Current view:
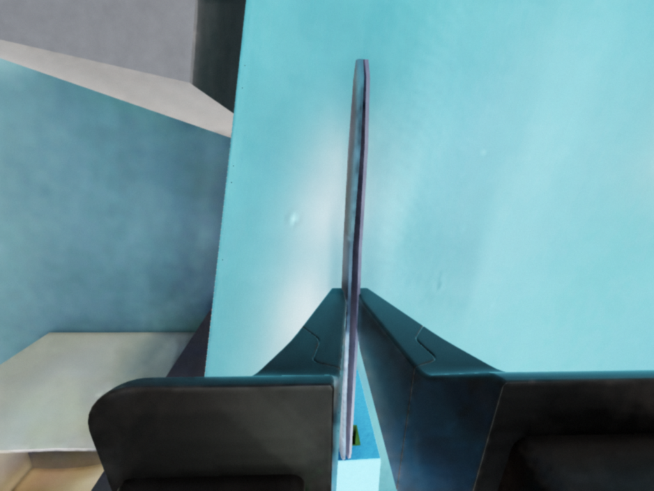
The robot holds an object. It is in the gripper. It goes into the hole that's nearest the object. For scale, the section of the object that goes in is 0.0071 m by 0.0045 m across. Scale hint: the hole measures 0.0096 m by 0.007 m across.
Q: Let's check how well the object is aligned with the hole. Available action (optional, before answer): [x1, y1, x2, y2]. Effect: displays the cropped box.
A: [310, 381, 420, 491]
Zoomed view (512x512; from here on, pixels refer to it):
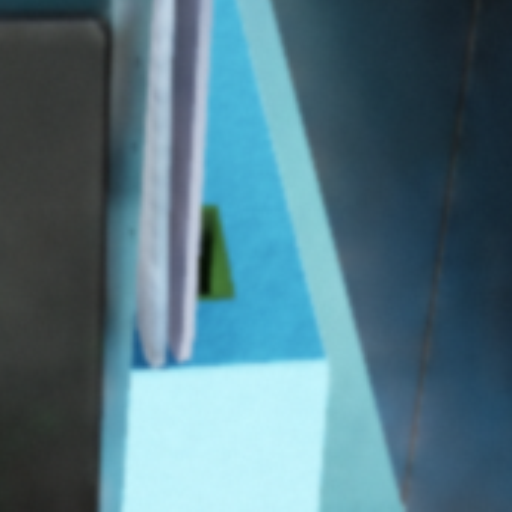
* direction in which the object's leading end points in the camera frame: [-0.01, 0.94, 0.33]
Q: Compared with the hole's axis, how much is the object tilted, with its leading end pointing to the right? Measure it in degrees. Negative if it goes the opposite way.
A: 0
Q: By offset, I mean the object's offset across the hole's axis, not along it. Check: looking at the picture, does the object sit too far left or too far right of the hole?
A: Too far left
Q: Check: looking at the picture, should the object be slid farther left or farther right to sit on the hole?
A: Farther right
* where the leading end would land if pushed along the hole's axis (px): (161, 341)
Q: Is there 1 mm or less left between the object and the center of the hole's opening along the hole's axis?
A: yes
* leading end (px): (161, 338)
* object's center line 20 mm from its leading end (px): (168, 183)
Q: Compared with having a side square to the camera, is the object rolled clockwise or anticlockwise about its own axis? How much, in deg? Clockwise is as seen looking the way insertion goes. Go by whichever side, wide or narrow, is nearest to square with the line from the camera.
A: anticlockwise, 19°
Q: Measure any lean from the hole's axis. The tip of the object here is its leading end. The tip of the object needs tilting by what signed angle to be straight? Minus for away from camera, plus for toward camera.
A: +4°
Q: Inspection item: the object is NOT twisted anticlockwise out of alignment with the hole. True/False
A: False
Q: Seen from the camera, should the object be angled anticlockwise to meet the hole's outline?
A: No
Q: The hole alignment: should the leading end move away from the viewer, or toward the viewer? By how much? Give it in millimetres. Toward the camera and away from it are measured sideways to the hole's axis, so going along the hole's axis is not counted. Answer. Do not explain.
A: away, 9.9 mm
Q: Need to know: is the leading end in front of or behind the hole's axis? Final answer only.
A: in front
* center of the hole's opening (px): (188, 251)
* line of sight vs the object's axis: 35°
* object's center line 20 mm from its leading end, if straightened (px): (167, 170)
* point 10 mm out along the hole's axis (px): (191, 173)
